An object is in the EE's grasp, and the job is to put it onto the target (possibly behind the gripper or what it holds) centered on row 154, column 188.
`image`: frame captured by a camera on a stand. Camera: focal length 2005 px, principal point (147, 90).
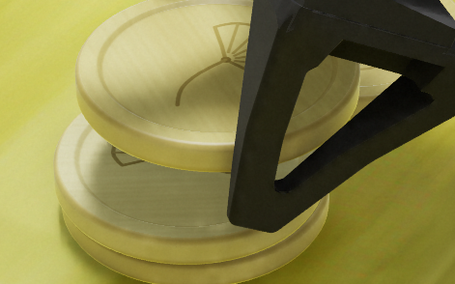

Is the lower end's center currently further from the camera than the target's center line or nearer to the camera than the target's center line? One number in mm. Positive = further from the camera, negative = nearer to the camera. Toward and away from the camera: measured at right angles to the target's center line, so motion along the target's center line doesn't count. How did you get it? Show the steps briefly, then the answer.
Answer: Lower end at (217, 90), target at (188, 154)
Gap along the axis ≈ 26.6 mm
Pushed straight on, it lands at (217, 167)
Its miss has a component of 13.7 px nearer to the camera
Scale that way ≈ 2.14 px/mm
Offset = 13.7 / 2.14 = 6.4 mm
Answer: -6.4

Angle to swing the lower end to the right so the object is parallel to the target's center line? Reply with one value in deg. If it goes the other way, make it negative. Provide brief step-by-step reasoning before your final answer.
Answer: Lower end at (217, 90)
10 mm back along its center line: (217, 60)
If it were straight, that would be at (217, 60)
The difference has a component of 0.1 px to the right
At about 3.7 px/mm, that's 0.1 / 3.7 = 0.0 mm
Its back end leans asin(0.0 / 10) = 0° that way
Answer: 0

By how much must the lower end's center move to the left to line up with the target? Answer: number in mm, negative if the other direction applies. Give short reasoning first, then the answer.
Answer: Lower end at (217, 90), target at (188, 154)
Gap along the axis ≈ 26.6 mm
Pushed straight on, it lands at (217, 167)
Its miss has a component of 28.9 px to the right
Scale that way ≈ 3.54 px/mm
Offset = 28.9 / 3.54 = 8.2 mm
Answer: 8.2

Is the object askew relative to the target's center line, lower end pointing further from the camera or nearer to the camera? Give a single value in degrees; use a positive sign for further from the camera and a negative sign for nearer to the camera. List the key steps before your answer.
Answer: Lower end at (217, 90)
10 mm back along its center line: (217, 60)
If it were straight, that would be at (217, 60)
The difference has a component of 0.2 px further from the camera
At about 2.09 px/mm, that's 0.2 / 2.09 = 0.1 mm
Its back end leans asin(0.1 / 10) = 1° that way, so its lower end points nearer to the camera
Answer: -1
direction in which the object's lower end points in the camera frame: [0.02, 0.82, 0.57]
